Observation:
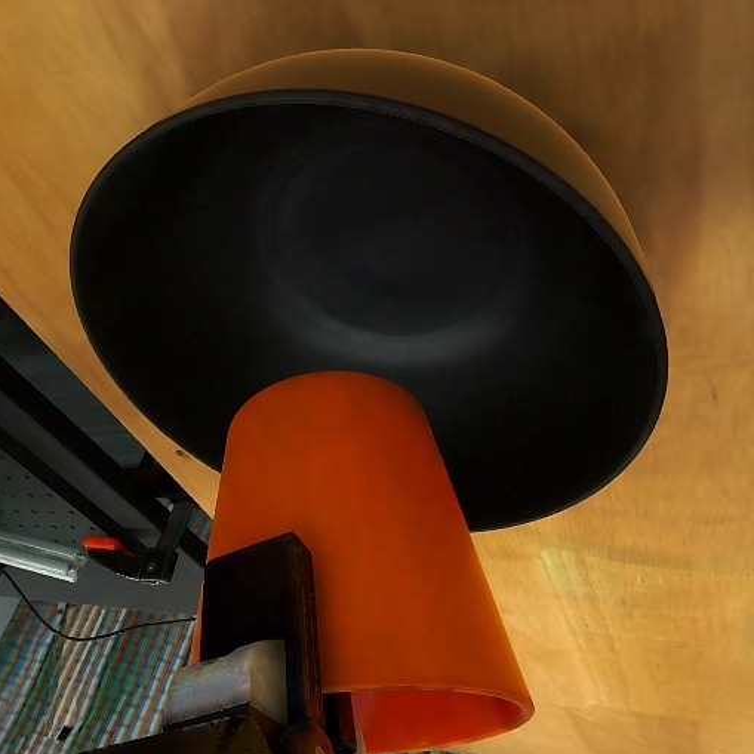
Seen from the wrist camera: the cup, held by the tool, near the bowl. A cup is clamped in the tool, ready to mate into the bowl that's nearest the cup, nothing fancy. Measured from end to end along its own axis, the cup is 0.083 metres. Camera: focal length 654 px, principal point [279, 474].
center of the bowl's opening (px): [336, 387]
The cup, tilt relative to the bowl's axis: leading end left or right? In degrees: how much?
20 degrees left
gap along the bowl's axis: 14.2 mm
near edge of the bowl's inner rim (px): [429, 125]
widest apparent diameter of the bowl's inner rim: 601 px
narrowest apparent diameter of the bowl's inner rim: 399 px
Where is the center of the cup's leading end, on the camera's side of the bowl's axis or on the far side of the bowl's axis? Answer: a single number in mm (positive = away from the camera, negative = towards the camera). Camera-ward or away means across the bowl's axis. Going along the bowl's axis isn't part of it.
1.7
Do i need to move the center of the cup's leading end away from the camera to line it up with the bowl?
no
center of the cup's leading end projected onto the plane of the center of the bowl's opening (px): [339, 391]
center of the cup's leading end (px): [326, 428]
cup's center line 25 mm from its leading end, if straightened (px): [300, 500]
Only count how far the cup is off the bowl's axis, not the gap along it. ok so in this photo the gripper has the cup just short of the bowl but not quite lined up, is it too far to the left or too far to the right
too far to the right
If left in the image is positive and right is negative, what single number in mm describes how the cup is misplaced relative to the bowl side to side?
-1.2 mm
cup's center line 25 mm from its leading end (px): [332, 503]
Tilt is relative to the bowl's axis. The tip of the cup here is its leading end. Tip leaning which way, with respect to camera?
Away from the camera.
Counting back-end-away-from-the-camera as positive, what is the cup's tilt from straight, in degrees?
-4 degrees
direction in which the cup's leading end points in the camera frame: [-0.04, -0.85, 0.53]
